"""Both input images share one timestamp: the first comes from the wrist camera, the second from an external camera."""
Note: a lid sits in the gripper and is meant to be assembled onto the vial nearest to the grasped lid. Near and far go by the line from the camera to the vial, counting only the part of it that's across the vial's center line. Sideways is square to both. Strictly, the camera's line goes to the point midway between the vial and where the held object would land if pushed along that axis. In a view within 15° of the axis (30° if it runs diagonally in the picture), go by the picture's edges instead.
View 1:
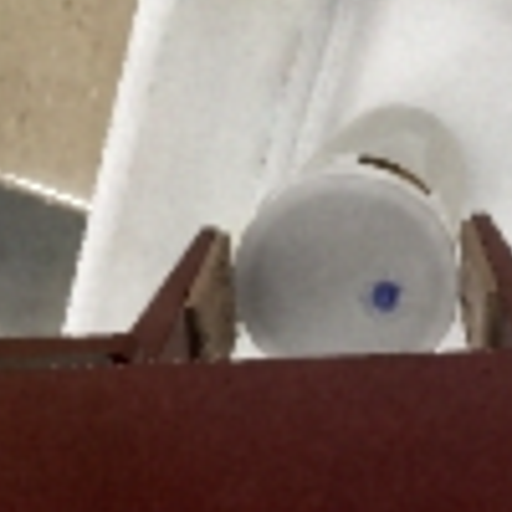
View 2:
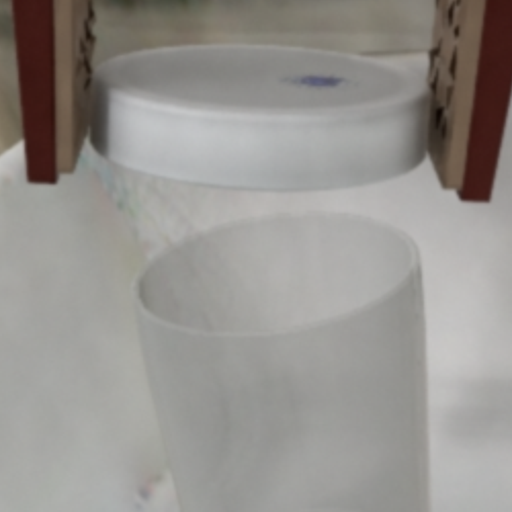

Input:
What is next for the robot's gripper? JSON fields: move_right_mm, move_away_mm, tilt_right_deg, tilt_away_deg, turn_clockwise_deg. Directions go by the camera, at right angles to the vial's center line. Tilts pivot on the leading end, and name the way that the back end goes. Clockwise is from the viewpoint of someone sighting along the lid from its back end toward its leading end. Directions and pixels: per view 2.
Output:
{"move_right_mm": -0.1, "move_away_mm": -0.1, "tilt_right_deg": -11, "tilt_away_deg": -4, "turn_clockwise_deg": 0}
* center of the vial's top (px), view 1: (361, 240)
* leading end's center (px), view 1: (346, 270)
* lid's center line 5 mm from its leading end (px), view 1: (345, 279)
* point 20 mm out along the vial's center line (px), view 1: (343, 276)
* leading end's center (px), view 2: (257, 144)
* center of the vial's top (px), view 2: (273, 266)
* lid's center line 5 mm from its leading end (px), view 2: (259, 106)
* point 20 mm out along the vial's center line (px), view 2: (253, 126)
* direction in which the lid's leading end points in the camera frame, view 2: [-0.03, 0.91, 0.41]
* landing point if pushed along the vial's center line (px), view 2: (274, 266)
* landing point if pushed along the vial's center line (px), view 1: (362, 239)
